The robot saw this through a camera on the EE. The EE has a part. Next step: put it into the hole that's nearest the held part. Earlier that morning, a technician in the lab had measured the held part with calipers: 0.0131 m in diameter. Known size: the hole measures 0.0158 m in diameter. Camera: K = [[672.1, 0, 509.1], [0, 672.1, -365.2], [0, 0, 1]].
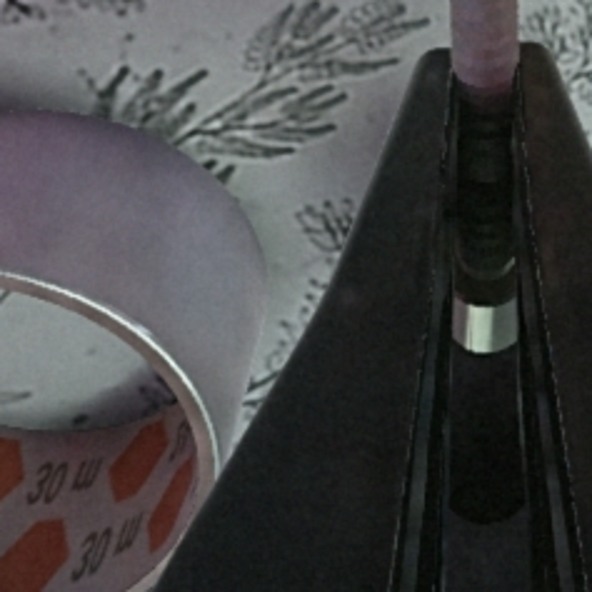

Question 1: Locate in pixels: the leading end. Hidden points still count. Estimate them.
[487, 294]

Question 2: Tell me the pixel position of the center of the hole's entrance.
[487, 432]

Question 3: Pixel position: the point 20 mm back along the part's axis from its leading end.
[486, 170]

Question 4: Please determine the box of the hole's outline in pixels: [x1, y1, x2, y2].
[426, 355, 549, 524]

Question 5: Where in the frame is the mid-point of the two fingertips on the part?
[486, 90]

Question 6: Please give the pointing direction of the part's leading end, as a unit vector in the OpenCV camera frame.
[0.00, 0.98, 0.20]

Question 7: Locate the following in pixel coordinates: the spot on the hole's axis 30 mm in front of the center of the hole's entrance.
[478, 247]

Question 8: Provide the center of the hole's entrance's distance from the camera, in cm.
13.4 cm

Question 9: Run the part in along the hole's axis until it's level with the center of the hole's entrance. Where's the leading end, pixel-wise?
[491, 377]

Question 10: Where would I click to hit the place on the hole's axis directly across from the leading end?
[483, 346]

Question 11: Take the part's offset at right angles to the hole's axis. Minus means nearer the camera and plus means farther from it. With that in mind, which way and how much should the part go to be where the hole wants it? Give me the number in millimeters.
-5 mm

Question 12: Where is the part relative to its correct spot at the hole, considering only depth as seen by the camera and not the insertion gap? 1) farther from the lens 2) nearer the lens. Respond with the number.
1

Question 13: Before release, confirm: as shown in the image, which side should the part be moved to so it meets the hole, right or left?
Left

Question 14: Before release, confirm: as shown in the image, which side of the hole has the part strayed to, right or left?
Right

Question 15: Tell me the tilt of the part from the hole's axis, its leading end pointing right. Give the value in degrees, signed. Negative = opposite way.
-2

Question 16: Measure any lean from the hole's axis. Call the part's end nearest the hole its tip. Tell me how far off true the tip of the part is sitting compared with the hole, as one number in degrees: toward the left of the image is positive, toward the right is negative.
2°

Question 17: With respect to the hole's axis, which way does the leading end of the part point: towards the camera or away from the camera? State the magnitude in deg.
0°
